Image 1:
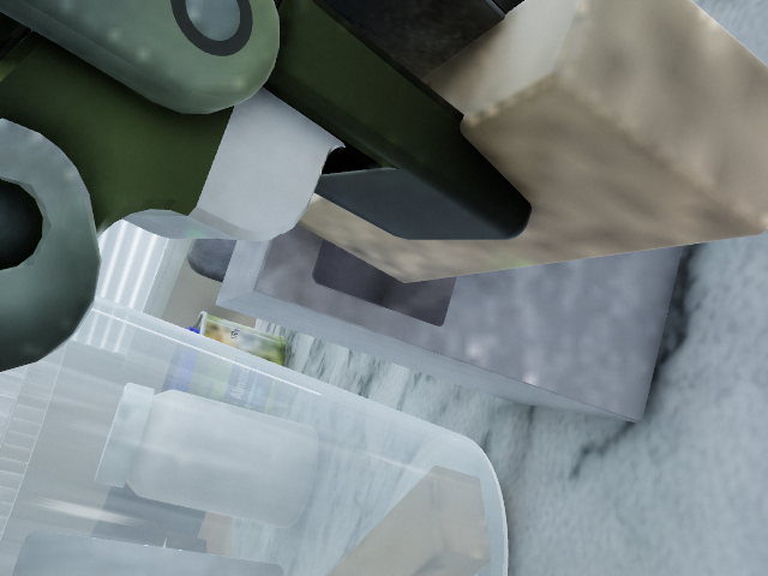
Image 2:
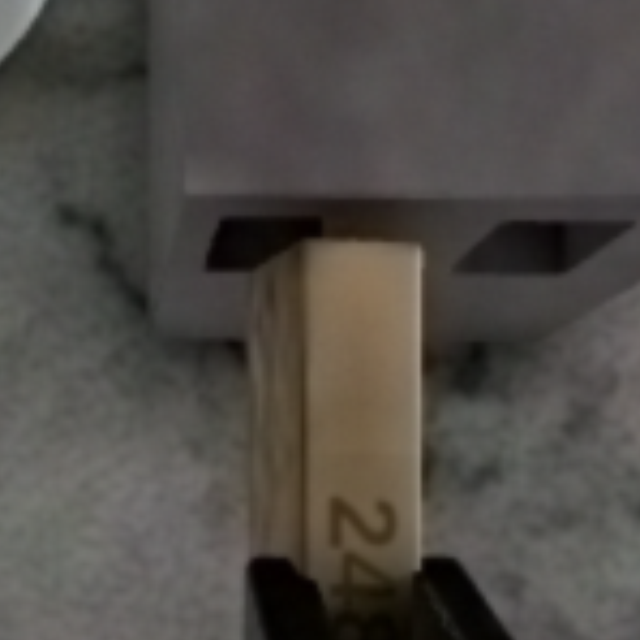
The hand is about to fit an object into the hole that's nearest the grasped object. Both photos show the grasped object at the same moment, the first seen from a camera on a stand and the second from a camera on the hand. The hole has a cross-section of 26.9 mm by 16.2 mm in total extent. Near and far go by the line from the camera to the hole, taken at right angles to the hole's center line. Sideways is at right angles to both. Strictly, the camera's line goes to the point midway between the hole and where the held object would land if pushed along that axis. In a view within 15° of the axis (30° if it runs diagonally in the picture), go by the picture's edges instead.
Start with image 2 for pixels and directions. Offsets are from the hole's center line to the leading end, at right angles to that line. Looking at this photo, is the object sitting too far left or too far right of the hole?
It's sitting too far right.
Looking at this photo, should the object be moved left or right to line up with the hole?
It should be moved left.
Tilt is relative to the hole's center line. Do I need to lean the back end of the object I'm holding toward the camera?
Yes.
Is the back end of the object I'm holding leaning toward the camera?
No.
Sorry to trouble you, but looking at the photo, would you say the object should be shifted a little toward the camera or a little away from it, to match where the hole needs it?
away
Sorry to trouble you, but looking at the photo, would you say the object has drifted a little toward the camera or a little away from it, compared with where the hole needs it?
toward
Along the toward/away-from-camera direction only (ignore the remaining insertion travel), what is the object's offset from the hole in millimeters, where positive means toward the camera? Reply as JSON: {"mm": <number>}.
{"mm": 7}
